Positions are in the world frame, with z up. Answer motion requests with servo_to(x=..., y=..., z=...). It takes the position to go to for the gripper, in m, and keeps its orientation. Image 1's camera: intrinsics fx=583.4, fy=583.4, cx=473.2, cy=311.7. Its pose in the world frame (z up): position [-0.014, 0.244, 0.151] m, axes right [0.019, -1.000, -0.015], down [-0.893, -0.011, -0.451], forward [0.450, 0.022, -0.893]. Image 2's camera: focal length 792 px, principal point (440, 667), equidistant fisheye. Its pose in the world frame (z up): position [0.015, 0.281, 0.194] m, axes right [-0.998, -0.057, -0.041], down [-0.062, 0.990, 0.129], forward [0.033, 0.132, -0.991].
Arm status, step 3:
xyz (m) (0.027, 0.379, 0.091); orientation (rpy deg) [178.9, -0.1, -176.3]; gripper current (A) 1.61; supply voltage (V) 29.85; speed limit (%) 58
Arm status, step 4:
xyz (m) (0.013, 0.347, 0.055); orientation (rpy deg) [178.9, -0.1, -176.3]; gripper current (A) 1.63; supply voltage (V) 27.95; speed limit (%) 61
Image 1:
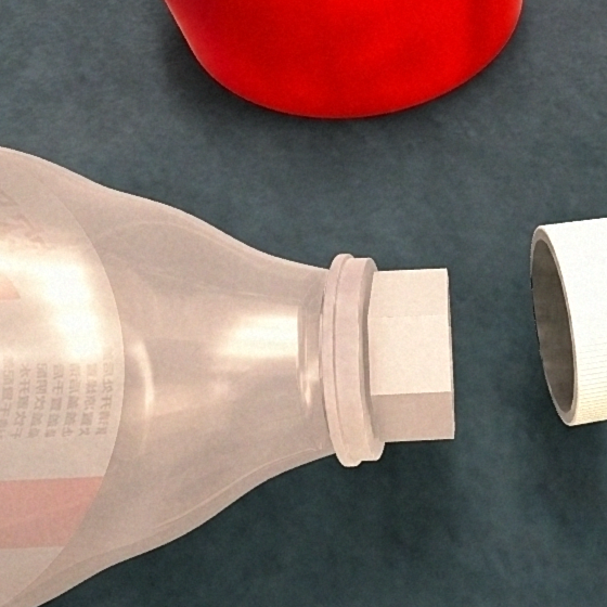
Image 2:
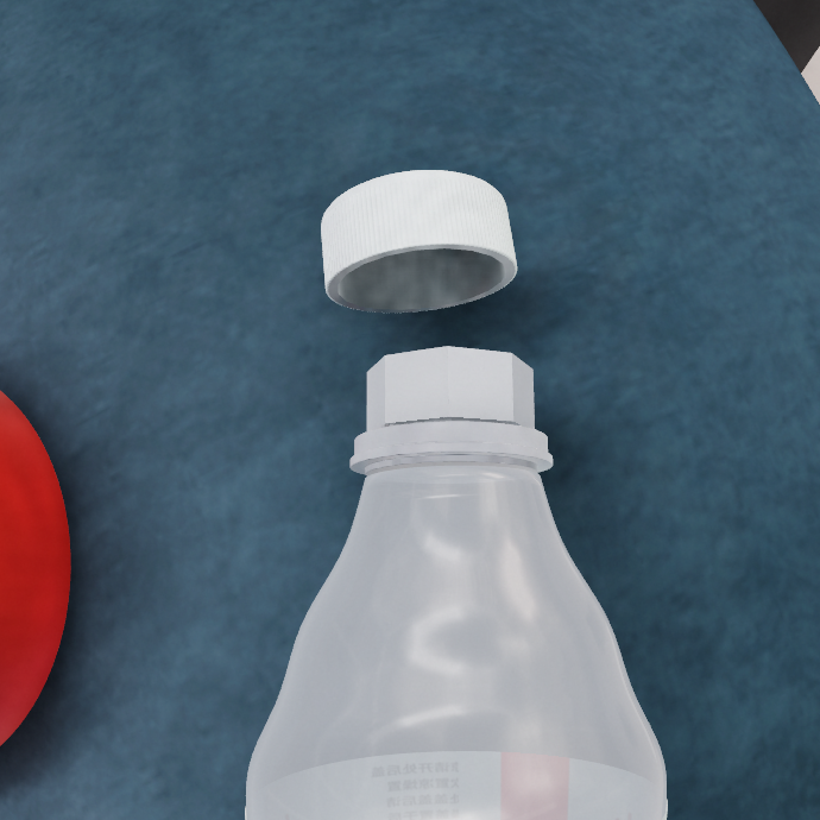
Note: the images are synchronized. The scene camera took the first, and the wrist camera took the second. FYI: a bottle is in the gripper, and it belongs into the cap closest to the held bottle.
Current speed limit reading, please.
61%
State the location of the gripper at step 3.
(0.027, 0.379, 0.091)
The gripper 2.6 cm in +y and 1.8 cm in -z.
servo_to(x=0.013, y=0.373, z=0.037)
